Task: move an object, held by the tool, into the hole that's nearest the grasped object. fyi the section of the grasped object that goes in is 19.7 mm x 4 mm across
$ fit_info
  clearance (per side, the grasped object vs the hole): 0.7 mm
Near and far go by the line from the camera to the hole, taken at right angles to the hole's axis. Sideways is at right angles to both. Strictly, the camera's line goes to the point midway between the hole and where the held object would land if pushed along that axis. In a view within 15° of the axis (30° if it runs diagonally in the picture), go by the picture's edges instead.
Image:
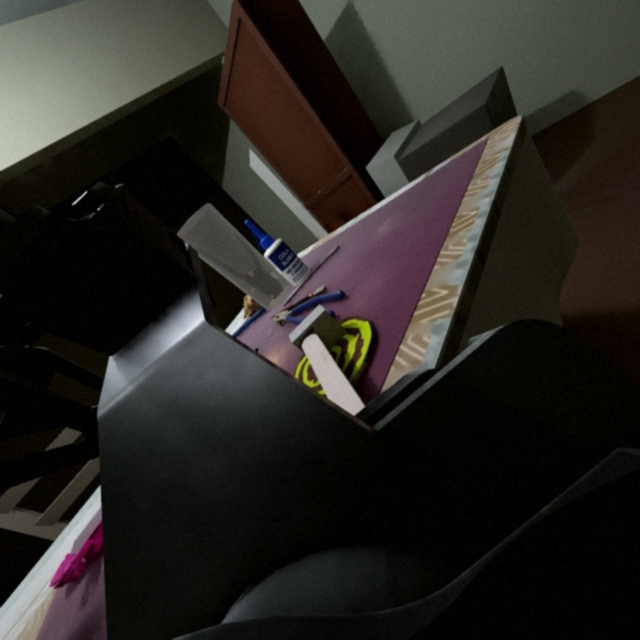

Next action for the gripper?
Swing the object's back end 7 degrees closer to the camera, pivoting on its leading end. Roll it 5 degrees counterclockwise, as seen from its back end. Shift the object 2 mm closer to the camera. Then guide it straight in.
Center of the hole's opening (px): [306, 335]
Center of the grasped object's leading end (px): [308, 338]
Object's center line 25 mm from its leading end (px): [315, 350]
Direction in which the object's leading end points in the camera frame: [-0.32, -0.41, 0.86]
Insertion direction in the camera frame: [-0.26, -0.31, 0.91]
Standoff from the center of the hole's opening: 2 mm
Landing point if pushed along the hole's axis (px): [307, 337]
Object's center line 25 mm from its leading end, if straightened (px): [313, 348]
